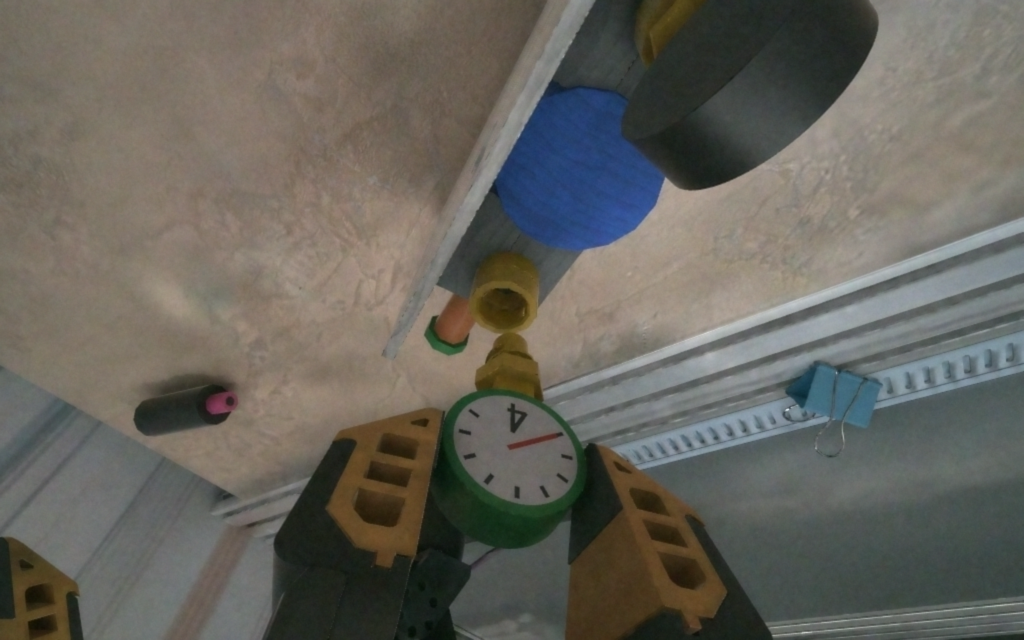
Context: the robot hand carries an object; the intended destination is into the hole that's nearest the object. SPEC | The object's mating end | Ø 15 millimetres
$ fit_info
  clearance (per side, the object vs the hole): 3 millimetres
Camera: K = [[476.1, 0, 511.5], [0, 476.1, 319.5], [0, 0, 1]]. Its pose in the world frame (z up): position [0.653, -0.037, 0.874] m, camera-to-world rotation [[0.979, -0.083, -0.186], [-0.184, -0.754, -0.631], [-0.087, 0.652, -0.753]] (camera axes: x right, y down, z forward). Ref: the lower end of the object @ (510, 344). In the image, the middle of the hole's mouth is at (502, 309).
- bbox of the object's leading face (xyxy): [493, 330, 527, 357]
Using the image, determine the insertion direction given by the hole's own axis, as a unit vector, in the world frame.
[0.00, 0.00, -1.00]
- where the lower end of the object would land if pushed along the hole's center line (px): (512, 328)
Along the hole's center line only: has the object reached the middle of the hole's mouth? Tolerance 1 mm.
no
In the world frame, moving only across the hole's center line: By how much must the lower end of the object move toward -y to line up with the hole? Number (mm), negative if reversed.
-11.3
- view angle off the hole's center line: 40.0°
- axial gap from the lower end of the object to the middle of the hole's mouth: 10.2 mm
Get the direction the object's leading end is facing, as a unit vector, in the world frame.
[-0.10, -0.08, -0.99]
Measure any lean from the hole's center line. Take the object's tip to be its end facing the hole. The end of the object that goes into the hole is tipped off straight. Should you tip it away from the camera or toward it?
toward
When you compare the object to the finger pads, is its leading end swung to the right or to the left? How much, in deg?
1.3° left
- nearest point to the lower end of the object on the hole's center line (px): (500, 325)
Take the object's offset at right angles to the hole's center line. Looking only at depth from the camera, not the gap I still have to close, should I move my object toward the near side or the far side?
Toward the near side.
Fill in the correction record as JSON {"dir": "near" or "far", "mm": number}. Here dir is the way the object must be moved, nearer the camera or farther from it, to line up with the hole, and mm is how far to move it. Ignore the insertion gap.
{"dir": "near", "mm": 10.2}
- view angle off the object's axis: 38.4°
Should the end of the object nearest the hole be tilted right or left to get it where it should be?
right
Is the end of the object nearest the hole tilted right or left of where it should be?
left
